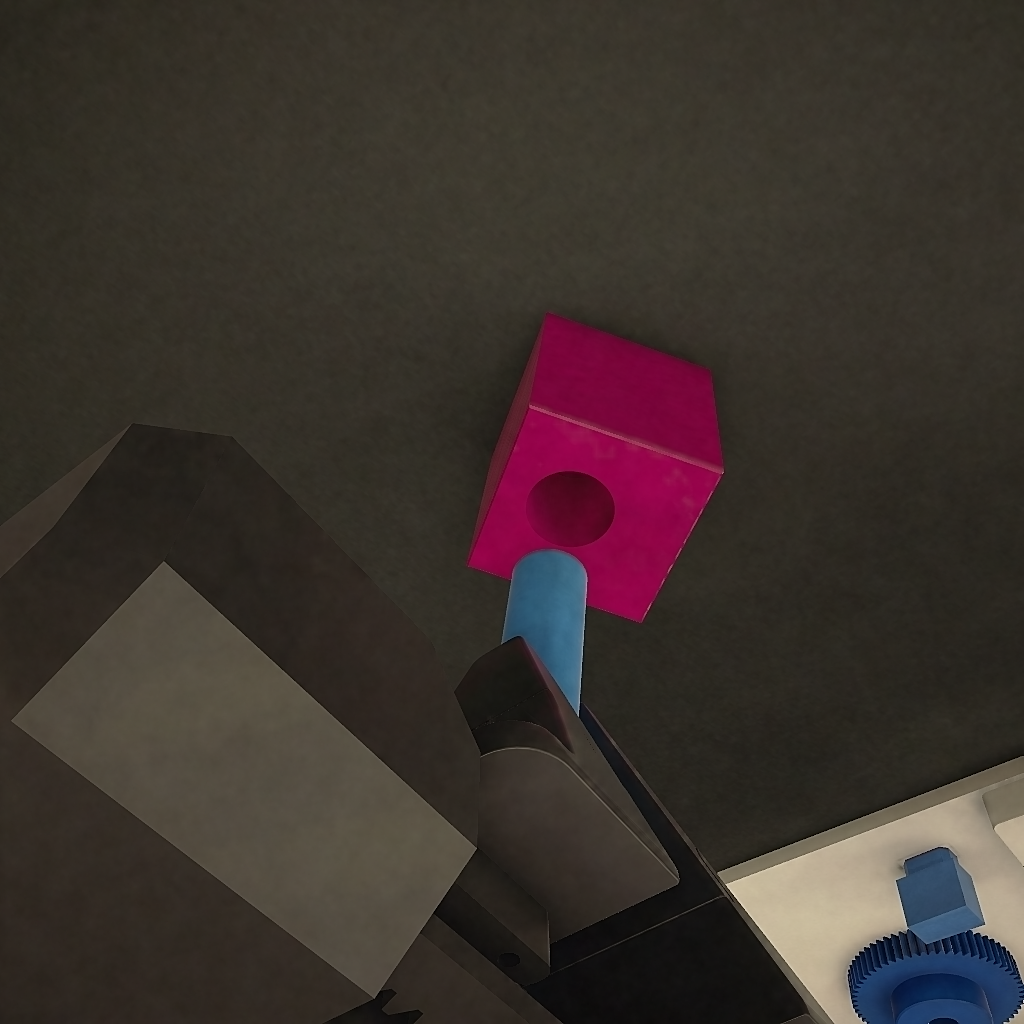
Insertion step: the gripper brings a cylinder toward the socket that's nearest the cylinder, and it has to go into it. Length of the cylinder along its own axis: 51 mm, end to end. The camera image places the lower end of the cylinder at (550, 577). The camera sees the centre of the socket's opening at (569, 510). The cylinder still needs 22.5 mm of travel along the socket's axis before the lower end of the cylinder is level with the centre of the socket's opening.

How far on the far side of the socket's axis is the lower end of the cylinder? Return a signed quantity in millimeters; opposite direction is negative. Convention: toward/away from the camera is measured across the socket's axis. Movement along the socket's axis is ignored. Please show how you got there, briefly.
Leading end at (550, 577), socket at (569, 510)
Gap along the axis ≈ 22.5 mm
Pushed straight in, it lands at (557, 517)
Its miss has a component of 9.1 px farther from the camera
Scale that way ≈ 3.58 px/mm
Offset = 9.1 / 3.58 = 2.5 mm
Answer: +2.5
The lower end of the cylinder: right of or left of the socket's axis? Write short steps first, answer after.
Leading end at (550, 577), socket at (569, 510)
Gap along the axis ≈ 22.5 mm
Pushed straight in, it lands at (557, 517)
Its miss has a component of 11.9 px left
Scale that way ≈ 4.34 px/mm
Offset = 11.9 / 4.34 = 2.7 mm
Answer: Left
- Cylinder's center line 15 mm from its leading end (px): (544, 624)
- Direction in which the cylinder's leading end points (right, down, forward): [0.10, -0.58, 0.81]
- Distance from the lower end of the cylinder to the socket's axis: 3.7 mm
